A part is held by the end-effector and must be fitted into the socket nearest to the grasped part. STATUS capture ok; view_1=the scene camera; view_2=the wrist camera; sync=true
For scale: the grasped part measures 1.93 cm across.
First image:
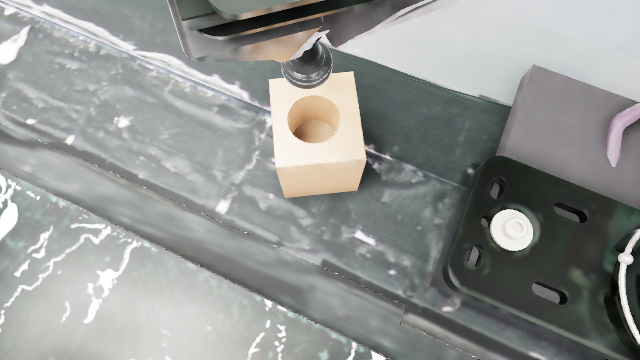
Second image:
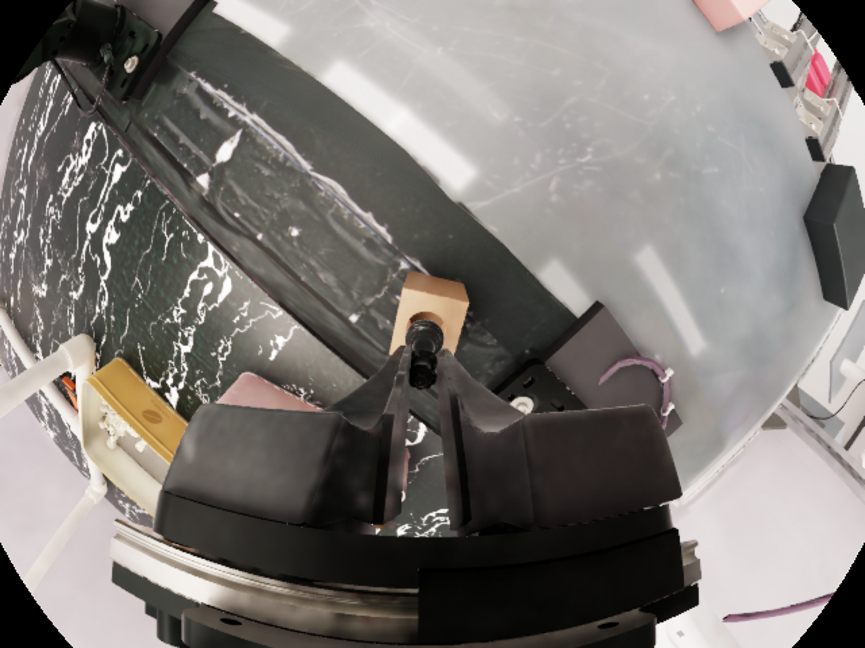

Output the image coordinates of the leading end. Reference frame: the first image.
[306, 66]
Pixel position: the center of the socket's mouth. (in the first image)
[313, 118]
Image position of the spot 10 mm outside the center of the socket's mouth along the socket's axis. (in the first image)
[313, 108]
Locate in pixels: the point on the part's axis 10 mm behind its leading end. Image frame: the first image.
[306, 52]
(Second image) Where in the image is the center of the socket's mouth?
[425, 330]
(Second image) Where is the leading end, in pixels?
[424, 336]
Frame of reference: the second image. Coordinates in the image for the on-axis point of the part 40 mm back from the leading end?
[420, 382]
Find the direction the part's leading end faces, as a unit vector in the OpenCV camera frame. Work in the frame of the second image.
[0.02, -0.41, 0.91]
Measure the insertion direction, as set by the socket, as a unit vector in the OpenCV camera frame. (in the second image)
[0.01, -0.36, 0.93]
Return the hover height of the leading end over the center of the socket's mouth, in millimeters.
28.5 mm
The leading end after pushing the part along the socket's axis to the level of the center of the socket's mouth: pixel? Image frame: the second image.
[426, 317]
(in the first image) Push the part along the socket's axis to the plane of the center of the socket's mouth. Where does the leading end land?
[308, 103]
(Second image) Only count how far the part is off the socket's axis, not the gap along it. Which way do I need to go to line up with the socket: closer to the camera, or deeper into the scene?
Deeper into the scene.
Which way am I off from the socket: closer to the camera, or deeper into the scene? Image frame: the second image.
Closer to the camera.
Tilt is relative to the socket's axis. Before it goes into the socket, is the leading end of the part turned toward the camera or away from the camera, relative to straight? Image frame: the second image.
toward
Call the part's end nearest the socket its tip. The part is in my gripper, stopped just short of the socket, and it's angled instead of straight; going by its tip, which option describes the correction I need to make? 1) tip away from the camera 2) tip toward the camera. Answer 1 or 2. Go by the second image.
1
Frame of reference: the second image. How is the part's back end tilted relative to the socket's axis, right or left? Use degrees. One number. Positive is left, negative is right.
0
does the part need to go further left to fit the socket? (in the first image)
no
